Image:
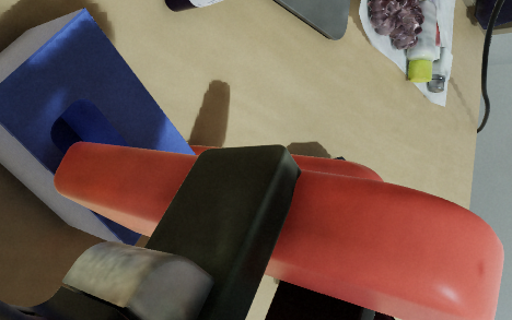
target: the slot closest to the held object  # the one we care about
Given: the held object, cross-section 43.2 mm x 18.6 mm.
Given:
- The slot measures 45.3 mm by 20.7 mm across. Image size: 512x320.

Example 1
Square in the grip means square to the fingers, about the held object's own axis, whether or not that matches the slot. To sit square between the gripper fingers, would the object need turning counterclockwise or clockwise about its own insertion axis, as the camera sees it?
Clockwise
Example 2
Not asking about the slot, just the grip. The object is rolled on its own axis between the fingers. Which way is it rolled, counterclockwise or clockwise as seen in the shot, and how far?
Counterclockwise, 14°
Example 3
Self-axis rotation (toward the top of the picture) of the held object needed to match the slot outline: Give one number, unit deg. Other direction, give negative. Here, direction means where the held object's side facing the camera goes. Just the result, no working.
15
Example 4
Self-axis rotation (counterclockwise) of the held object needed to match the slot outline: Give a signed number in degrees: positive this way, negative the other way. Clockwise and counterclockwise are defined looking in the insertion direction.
-15
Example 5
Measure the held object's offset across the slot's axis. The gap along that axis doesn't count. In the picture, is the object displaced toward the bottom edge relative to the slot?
Yes
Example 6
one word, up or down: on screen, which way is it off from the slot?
down
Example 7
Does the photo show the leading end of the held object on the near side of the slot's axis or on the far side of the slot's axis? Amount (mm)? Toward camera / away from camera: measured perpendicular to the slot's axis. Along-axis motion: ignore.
Near side, 1.4 mm
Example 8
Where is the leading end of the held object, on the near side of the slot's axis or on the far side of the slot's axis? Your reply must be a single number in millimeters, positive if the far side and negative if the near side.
-1.4
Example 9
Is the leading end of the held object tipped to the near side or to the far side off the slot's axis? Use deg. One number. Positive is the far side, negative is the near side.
1
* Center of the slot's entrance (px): (104, 155)
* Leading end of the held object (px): (111, 189)
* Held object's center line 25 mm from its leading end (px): (155, 199)
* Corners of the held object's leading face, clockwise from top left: (74, 135), (165, 190), (144, 236), (46, 187)
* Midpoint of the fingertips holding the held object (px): (295, 219)
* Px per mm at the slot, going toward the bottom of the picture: 2.7
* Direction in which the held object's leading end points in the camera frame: [-0.66, -0.01, 0.75]
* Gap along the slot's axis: 11.7 mm
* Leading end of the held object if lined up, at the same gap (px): (121, 158)
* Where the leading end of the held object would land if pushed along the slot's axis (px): (94, 185)
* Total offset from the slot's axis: 11.3 mm
